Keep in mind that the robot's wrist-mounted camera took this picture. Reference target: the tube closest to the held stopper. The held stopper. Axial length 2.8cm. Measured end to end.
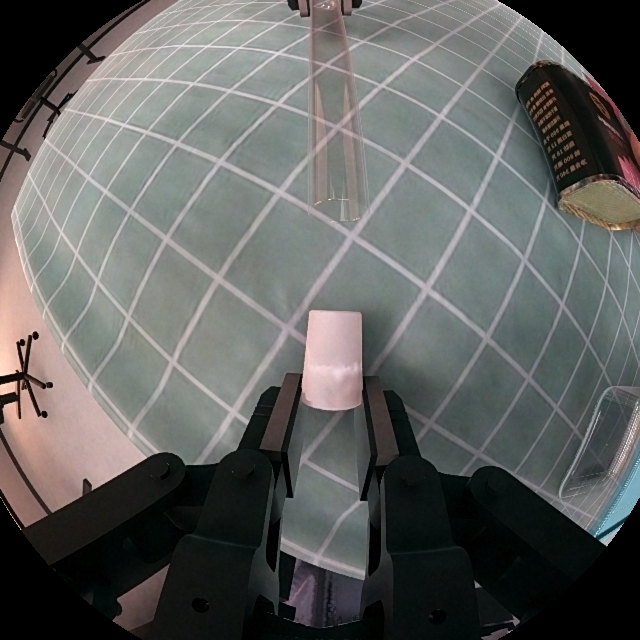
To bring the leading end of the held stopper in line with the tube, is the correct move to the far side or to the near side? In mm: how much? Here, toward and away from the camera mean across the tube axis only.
0 mm
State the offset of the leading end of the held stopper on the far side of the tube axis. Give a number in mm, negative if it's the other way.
0
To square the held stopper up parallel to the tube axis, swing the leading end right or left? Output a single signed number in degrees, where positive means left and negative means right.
3.0
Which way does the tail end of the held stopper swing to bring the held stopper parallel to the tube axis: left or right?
Right
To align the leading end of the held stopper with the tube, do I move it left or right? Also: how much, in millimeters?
2 mm right
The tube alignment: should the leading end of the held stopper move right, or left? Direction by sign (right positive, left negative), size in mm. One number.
2
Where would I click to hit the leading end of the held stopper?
(335, 311)
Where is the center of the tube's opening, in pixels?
(338, 213)
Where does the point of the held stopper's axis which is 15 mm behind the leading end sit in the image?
(333, 359)
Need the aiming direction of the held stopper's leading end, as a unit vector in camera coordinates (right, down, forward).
[0.04, -1.00, -0.02]
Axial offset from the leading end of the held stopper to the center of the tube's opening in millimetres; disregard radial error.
31 mm
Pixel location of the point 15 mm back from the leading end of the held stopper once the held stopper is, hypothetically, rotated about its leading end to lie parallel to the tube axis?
(336, 359)
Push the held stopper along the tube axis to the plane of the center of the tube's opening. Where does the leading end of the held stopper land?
(333, 213)
